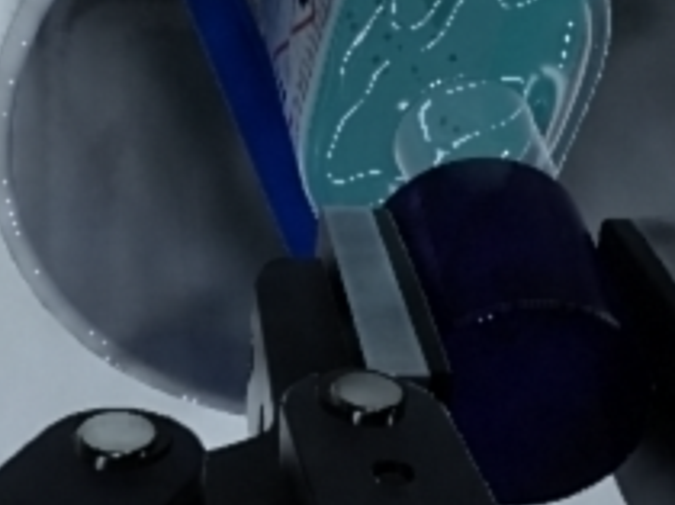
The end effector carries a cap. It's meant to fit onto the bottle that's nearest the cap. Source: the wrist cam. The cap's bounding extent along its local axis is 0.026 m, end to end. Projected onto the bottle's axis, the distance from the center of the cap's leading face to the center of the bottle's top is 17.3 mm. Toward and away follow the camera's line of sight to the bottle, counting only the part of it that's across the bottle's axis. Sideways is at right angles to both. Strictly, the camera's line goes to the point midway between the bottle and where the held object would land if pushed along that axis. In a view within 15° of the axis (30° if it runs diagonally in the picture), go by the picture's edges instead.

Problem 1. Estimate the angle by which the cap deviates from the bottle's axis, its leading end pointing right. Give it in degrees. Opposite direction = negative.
1
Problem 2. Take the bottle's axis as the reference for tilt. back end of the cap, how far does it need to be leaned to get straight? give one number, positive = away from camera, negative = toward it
+9°
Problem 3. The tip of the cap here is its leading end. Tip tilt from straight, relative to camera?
9° away from the camera.
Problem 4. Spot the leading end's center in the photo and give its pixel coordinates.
(473, 250)
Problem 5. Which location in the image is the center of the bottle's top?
(466, 138)
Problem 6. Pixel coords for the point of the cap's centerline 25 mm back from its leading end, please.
(520, 404)
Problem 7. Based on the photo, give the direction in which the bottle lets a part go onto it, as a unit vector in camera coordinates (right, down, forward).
[-0.06, -0.62, 0.78]
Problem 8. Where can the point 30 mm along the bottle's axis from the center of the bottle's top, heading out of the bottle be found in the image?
(539, 327)
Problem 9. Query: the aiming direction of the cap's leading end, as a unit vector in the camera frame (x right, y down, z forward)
[0.03, -0.51, 0.86]
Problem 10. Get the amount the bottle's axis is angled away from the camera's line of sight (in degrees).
40 degrees
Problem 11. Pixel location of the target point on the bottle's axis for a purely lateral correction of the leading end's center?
(506, 241)
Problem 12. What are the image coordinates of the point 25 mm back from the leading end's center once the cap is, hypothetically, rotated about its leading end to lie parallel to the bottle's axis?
(539, 432)
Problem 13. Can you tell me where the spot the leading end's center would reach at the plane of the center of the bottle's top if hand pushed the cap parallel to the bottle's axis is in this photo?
(435, 147)
